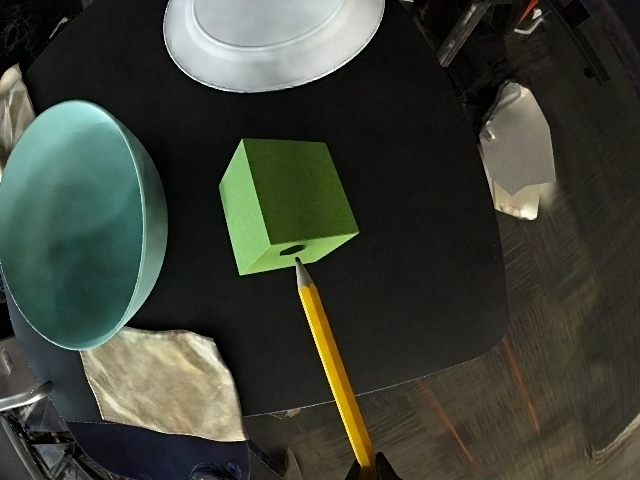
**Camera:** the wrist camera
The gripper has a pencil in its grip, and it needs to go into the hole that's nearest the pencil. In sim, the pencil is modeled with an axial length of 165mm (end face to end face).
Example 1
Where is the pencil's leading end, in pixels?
[296, 257]

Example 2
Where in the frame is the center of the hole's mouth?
[293, 250]

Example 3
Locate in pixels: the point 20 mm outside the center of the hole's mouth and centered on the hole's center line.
[306, 293]

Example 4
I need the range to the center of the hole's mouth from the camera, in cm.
14.0 cm

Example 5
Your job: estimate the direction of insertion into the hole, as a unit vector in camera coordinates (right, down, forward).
[-0.31, -0.92, 0.25]

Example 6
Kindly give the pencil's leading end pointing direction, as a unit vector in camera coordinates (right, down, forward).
[-0.32, -0.89, 0.34]

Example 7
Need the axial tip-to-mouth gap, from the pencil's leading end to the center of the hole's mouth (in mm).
4 mm

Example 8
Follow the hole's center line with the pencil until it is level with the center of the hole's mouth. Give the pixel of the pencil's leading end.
[293, 248]

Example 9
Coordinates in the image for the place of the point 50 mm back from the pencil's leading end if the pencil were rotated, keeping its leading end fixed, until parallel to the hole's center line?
[332, 368]

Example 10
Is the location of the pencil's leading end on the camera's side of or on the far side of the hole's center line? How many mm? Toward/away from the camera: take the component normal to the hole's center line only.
camera's side, 3 mm

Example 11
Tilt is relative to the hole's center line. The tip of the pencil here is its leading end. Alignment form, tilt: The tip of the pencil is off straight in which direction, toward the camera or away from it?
The tip is off straight by 6° away from the camera.

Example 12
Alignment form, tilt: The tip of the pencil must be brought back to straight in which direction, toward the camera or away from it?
The tip must be brought back 6° toward the camera.
